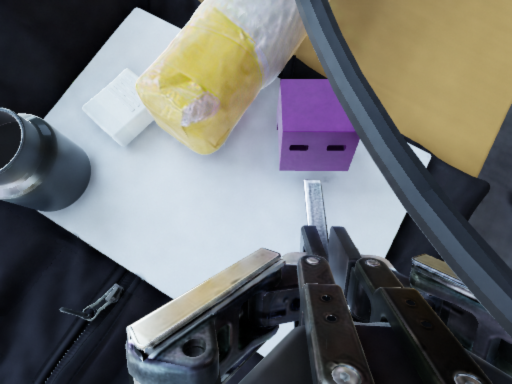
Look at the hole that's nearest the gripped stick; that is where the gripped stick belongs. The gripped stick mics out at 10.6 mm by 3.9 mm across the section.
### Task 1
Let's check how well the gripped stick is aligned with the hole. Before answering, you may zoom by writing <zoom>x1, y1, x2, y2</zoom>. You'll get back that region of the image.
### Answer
<zoom>250, 110, 400, 260</zoom>
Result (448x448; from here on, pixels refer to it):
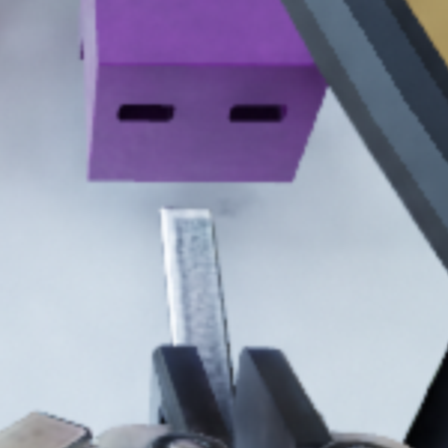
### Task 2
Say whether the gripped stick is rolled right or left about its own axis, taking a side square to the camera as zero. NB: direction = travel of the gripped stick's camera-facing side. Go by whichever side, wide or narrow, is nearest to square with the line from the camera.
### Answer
Right
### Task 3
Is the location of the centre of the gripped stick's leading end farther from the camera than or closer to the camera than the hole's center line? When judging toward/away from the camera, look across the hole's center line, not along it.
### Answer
Farther
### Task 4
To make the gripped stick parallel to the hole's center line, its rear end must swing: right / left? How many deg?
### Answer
0°
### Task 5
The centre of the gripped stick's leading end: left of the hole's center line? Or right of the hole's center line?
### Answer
Right
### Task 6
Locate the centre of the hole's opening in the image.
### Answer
(145, 113)
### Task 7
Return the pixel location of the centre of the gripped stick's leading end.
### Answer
(185, 211)
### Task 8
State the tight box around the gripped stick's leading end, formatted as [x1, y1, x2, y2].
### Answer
[158, 205, 212, 217]
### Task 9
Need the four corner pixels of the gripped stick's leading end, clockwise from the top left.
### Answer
(160, 205), (212, 205), (210, 217), (158, 217)
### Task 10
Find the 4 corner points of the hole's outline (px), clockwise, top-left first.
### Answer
(118, 104), (175, 104), (172, 121), (116, 121)
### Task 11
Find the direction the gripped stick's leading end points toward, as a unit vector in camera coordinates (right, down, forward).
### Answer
[0.01, -0.82, 0.57]
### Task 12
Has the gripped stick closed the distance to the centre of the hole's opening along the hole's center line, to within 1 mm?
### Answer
No
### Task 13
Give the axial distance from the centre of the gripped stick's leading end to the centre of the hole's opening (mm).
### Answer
23.9
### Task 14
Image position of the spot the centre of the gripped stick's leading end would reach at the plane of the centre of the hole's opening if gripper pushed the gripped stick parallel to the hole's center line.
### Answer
(176, 121)
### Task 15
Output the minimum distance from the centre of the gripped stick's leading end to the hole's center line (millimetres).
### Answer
7.4
